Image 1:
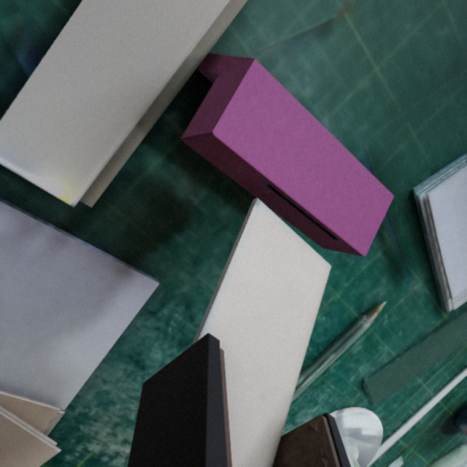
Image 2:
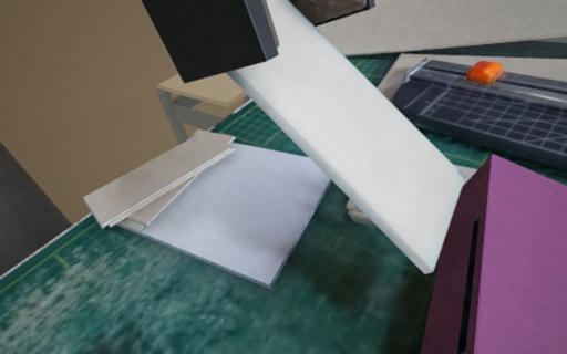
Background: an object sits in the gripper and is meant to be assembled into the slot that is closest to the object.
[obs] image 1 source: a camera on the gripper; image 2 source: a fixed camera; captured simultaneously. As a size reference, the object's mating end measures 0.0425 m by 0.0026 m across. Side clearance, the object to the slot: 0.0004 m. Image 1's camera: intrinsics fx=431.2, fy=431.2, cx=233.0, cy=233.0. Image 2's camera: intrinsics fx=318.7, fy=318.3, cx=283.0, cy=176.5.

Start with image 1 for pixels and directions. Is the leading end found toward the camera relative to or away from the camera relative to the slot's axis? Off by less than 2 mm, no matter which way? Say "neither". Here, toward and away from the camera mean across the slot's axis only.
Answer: Toward
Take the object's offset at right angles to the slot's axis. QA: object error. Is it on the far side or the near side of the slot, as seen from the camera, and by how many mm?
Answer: Near side, 11.3 mm
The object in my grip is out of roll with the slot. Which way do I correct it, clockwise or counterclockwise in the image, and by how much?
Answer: Clockwise, by 3°.
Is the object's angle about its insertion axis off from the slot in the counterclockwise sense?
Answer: Yes.
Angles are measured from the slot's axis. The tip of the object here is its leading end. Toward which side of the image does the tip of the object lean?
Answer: Left
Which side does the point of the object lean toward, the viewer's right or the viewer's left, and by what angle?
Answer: The viewer's left, 7°
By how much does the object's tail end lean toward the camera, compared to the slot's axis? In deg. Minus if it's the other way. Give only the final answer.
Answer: 20
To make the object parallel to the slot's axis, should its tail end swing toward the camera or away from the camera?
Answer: Away
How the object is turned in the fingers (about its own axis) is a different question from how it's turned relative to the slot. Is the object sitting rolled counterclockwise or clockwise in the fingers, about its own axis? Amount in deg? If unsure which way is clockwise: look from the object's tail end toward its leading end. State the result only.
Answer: 1° counterclockwise
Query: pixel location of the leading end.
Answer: (294, 232)
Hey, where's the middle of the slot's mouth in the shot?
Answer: (304, 213)
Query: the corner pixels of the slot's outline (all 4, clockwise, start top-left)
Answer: (265, 184), (270, 184), (339, 240), (333, 239)
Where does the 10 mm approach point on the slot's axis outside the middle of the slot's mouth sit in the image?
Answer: (292, 235)
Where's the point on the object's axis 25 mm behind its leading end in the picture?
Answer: (274, 290)
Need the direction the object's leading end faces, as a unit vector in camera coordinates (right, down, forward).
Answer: [0.35, -0.79, 0.50]
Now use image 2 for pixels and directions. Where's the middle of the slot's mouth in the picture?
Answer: (470, 276)
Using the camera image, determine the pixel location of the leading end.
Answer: (450, 219)
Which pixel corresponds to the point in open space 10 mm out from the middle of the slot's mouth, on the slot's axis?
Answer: (434, 257)
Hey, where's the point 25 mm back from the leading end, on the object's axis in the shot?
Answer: (384, 153)
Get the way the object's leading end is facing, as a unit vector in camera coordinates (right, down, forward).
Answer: [0.70, 0.71, -0.01]
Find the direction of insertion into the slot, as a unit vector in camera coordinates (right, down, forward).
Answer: [0.87, 0.45, -0.20]
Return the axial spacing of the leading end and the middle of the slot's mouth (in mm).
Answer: 11.6
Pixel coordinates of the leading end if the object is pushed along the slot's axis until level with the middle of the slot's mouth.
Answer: (493, 240)
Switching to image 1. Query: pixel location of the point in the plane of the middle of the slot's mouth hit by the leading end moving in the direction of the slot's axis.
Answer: (308, 206)
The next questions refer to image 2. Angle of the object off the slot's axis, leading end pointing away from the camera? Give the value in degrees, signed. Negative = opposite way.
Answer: 10
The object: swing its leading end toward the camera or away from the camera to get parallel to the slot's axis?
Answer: Toward
